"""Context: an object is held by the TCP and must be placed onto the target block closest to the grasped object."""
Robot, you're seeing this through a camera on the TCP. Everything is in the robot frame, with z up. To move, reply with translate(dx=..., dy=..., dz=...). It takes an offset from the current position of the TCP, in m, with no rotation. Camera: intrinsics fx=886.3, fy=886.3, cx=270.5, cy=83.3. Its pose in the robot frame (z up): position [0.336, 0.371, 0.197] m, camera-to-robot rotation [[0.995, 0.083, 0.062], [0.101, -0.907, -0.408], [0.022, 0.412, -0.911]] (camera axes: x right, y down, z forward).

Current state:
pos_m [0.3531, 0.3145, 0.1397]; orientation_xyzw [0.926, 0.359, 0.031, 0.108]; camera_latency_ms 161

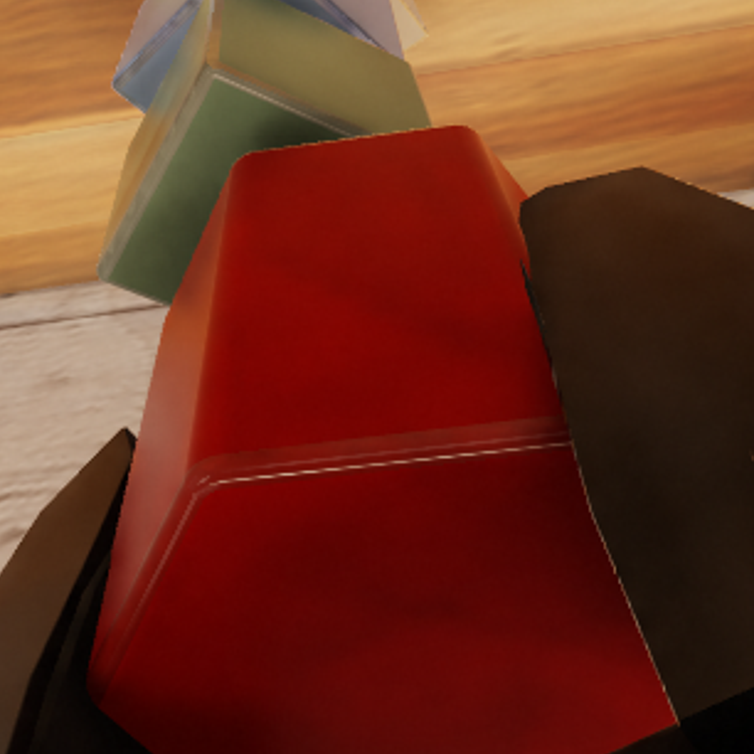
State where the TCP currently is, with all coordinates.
[0.3531, 0.3145, 0.1397]
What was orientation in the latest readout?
[0.926, 0.359, 0.031, 0.108]
